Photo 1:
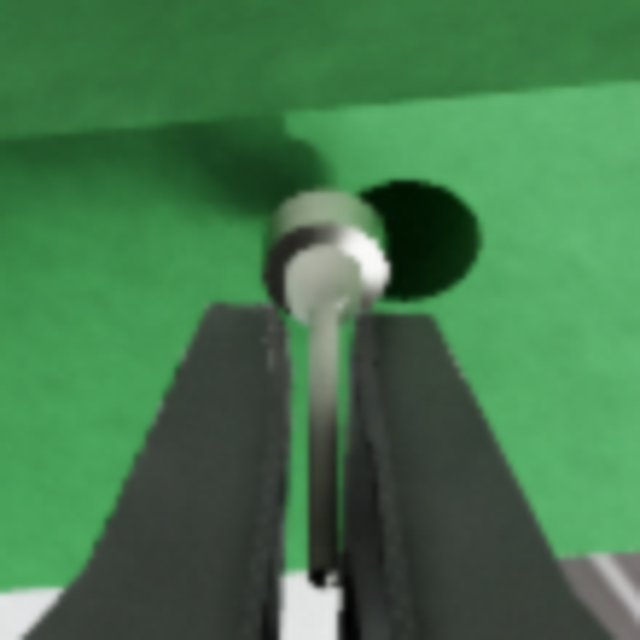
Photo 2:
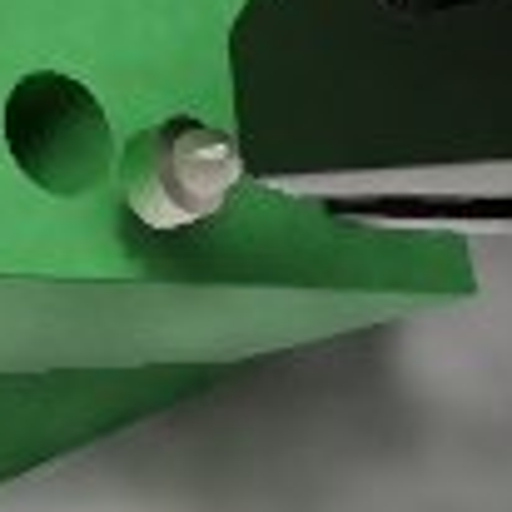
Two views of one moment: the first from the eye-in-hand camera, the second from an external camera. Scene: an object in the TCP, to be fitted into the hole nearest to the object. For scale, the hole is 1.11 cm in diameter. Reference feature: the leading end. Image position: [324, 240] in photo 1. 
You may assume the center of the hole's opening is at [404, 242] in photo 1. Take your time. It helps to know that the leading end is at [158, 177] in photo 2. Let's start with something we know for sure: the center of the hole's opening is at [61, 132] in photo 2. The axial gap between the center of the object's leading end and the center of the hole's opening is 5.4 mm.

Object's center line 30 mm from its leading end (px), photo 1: [324, 536]
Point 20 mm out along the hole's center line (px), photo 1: [415, 430]
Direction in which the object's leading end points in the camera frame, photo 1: [0.05, -0.61, 0.79]
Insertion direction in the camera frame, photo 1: [0.04, -0.65, 0.76]
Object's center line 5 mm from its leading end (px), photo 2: [201, 162]
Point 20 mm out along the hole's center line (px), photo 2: [235, 46]
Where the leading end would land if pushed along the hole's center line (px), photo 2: [115, 195]
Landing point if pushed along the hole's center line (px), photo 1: [323, 194]
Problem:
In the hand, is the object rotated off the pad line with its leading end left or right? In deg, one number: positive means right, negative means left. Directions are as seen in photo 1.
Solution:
0
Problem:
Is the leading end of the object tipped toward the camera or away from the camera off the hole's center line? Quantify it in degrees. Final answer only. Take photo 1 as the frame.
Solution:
Away, 3°
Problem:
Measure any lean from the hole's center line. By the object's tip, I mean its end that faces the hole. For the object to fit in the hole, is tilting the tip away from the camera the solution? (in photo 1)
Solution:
No
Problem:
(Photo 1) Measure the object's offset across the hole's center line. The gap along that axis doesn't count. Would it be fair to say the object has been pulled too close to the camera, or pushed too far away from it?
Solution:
pulled
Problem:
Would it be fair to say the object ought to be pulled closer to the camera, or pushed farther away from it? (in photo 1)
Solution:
pushed
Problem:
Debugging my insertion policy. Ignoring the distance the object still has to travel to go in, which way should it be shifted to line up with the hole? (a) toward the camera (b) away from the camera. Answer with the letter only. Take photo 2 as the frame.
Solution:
a
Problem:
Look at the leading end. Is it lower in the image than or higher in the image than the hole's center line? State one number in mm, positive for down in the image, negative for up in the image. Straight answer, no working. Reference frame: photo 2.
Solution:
6.8
